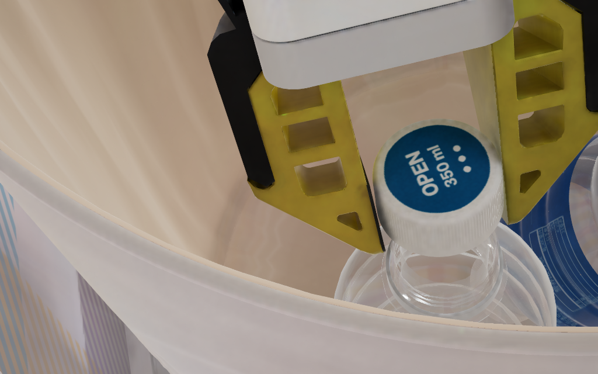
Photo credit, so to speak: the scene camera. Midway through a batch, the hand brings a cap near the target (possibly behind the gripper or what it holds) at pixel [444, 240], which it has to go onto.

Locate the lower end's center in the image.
(439, 202)

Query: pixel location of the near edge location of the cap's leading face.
(438, 257)

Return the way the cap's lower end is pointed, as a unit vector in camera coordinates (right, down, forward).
[0.15, 0.54, 0.82]

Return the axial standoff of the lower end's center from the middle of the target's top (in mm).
13.1

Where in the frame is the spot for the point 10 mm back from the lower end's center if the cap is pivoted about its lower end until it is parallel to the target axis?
(439, 183)

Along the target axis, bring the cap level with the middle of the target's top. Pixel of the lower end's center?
(439, 225)

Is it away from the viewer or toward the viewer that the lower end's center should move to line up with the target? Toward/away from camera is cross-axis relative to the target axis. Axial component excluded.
Toward

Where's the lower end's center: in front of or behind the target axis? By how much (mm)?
4.2 mm behind

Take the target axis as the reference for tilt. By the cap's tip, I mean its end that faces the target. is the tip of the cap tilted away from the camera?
no

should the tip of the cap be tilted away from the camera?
yes

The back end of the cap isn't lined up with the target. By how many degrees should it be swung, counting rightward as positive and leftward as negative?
+3°
